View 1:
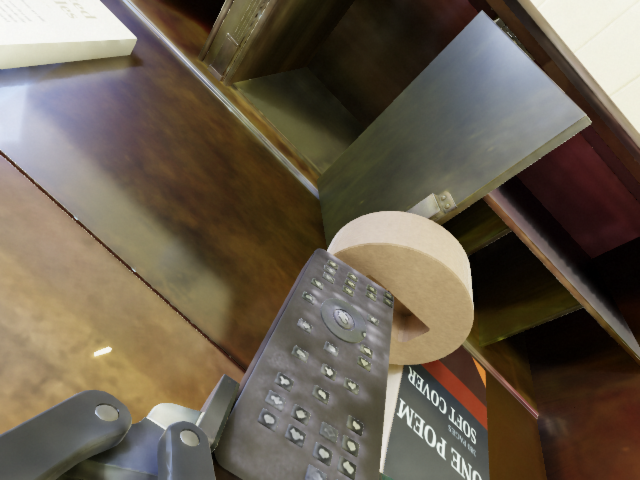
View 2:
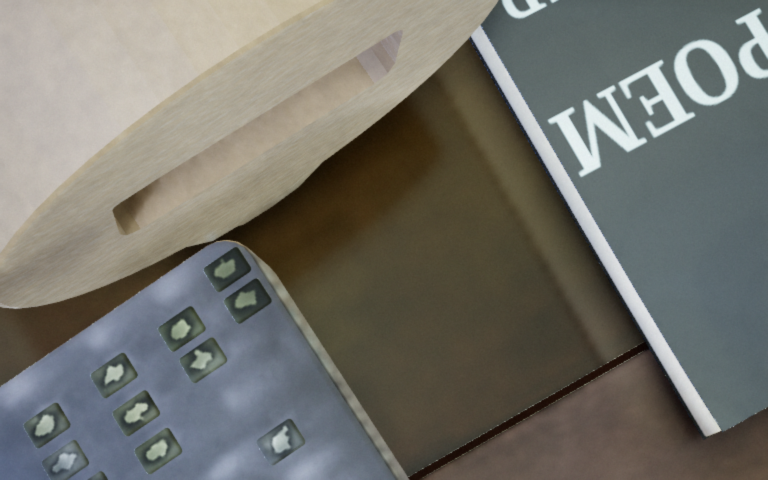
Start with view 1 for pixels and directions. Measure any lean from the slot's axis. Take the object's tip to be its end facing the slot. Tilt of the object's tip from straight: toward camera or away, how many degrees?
Away, 7°
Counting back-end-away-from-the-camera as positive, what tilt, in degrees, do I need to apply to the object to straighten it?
7 degrees
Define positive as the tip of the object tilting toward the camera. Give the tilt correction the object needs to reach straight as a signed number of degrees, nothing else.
7
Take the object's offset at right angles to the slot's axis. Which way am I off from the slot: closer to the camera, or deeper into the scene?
Closer to the camera.
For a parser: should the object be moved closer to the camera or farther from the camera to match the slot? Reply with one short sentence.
It should be moved farther from the camera.
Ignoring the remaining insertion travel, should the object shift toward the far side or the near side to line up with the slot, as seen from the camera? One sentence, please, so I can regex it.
It should shift toward the far side.
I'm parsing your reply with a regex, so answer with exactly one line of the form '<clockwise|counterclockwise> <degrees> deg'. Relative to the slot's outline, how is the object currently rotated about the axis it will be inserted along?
counterclockwise 11 deg
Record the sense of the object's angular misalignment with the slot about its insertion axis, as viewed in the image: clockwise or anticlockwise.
anticlockwise
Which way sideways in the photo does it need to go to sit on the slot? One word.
right
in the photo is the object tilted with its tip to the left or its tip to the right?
left
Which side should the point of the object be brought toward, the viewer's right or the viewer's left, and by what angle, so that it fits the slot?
The viewer's right, 3°
